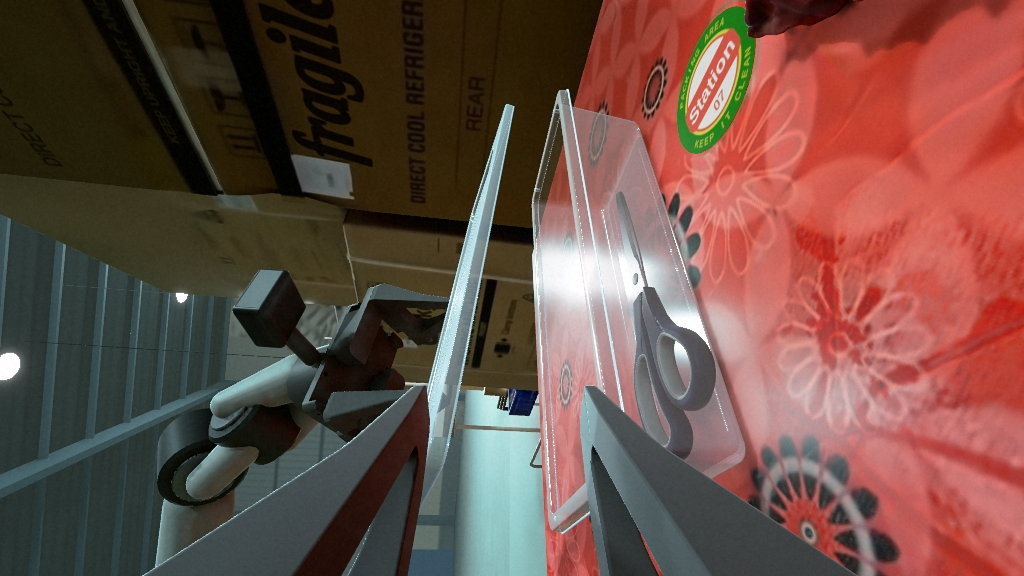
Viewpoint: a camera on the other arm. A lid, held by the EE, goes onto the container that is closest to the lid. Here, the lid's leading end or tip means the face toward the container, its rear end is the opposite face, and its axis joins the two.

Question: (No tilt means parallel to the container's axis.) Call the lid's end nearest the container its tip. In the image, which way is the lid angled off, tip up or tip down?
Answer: Tip down
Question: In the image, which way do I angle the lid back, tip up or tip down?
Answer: Tip up
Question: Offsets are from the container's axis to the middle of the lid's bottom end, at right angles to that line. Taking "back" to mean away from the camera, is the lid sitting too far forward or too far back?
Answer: too far back
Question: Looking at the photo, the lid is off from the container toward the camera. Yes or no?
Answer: No
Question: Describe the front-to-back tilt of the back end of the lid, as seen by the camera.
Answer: Leaning toward the camera
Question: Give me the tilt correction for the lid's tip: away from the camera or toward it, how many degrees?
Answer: Toward the camera, 2°
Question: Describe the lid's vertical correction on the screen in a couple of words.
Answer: Move it up
